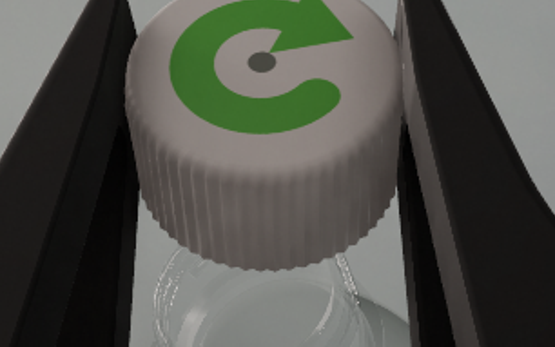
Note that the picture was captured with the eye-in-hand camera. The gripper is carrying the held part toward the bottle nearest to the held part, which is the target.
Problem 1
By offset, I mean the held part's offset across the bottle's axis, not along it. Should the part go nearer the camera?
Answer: No

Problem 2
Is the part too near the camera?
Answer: Yes

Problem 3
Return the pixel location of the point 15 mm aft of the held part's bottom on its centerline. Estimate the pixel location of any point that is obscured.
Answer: (262, 74)

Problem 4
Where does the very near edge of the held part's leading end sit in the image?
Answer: (318, 264)

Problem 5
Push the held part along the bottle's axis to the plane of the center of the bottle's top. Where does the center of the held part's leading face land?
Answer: (316, 274)

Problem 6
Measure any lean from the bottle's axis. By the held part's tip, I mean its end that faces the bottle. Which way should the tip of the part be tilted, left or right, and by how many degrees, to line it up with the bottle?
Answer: Right, 12.4 degrees

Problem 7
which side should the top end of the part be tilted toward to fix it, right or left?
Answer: left

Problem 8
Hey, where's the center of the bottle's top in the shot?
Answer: (243, 287)

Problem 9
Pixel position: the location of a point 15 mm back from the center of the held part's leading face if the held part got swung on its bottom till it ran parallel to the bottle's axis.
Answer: (231, 76)

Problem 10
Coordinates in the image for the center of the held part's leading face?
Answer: (266, 158)

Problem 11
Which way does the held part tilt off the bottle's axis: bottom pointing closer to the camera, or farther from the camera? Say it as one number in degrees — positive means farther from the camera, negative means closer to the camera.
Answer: +5.7

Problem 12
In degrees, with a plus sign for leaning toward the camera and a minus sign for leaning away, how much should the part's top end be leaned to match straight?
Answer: -5.7°

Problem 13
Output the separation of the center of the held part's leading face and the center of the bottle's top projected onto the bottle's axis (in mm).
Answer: 25.8 mm
